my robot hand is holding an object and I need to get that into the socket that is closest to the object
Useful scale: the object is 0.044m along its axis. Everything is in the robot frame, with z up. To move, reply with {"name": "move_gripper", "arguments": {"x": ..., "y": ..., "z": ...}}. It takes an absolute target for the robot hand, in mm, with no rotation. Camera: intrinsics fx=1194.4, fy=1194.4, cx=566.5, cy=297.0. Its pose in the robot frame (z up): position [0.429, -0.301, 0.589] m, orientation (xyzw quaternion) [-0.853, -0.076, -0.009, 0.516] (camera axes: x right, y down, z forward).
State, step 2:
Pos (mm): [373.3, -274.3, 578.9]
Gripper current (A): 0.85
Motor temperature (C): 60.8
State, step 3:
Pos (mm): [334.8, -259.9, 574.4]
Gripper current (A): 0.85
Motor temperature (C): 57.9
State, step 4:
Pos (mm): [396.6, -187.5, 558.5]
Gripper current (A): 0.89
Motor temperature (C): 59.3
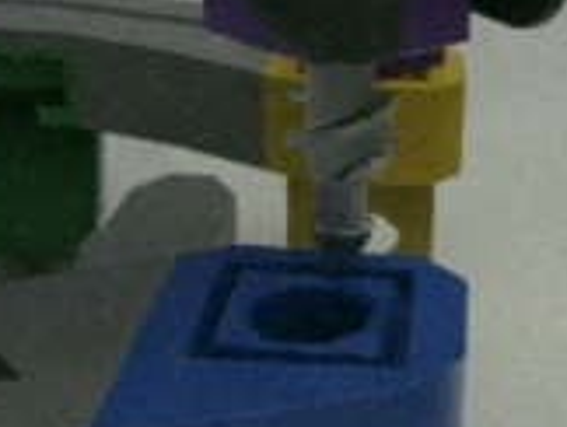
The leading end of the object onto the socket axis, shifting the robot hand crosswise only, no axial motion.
{"name": "move_gripper", "arguments": {"x": 396.4, "y": -198.8, "z": 558.5}}
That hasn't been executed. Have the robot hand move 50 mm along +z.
{"name": "move_gripper", "arguments": {"x": 396.6, "y": -187.5, "z": 608.5}}
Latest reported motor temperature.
59.3 C
